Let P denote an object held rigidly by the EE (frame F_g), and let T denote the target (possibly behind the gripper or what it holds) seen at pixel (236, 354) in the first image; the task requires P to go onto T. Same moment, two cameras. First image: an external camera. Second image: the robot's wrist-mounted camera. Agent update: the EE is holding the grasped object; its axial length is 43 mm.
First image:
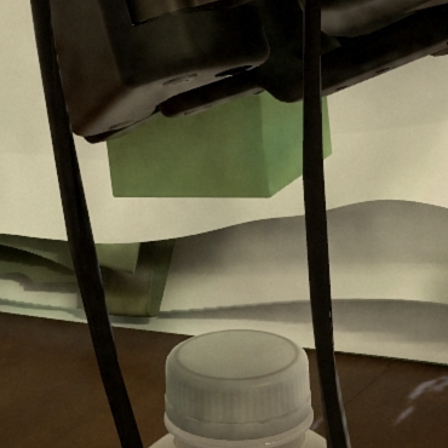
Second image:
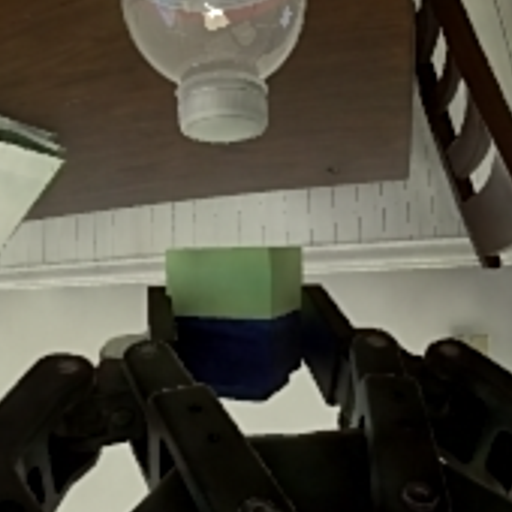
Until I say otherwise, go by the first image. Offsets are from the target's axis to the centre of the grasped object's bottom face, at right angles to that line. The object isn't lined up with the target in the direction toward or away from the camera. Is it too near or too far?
Too near
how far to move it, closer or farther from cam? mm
farther, 1.7 mm
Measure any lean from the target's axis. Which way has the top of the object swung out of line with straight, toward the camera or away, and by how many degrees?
Away from the camera, 5.9°
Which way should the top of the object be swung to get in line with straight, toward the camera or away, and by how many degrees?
Toward the camera, 5.9°
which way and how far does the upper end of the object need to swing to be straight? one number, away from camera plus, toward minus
-5.9°
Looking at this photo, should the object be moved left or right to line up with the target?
It should be moved right.
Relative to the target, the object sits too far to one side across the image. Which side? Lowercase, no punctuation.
left
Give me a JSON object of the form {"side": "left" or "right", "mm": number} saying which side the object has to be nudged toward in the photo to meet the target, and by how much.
{"side": "right", "mm": 1.3}
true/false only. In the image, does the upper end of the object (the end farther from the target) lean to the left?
true
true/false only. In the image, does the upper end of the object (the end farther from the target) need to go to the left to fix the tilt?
false
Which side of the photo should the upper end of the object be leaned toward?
The right.
